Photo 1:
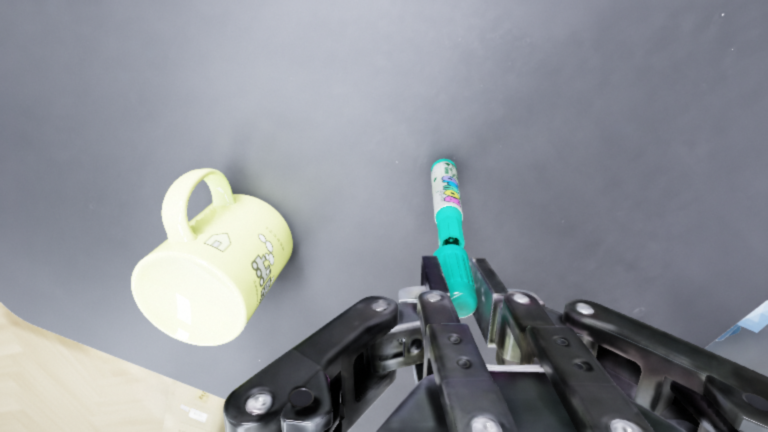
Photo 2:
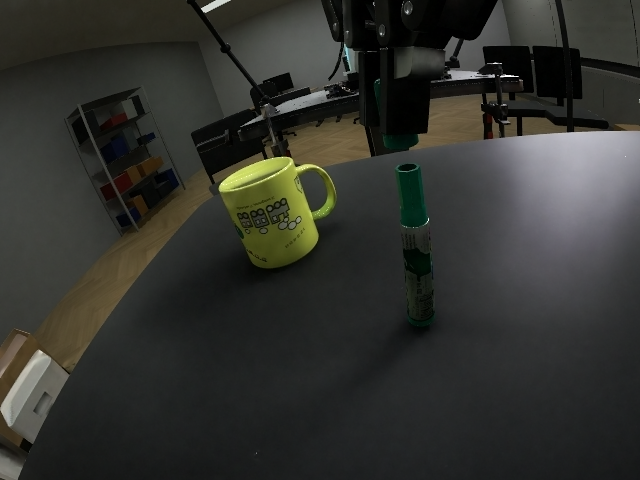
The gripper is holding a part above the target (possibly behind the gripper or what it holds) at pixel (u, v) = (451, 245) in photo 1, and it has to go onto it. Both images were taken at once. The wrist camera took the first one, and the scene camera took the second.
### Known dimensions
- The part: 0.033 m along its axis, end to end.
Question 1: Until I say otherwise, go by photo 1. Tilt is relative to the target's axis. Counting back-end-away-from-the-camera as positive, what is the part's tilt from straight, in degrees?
3 degrees

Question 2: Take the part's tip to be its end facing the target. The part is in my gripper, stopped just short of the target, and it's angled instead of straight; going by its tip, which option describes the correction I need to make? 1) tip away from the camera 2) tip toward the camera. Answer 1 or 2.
1

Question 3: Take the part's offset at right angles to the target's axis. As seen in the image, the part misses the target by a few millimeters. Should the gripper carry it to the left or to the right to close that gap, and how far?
To the right, 1.8 mm

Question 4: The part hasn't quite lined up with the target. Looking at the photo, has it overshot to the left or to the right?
It has overshot to the left.

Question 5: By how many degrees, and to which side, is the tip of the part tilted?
4° to the left

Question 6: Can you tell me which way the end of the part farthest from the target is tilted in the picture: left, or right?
Right
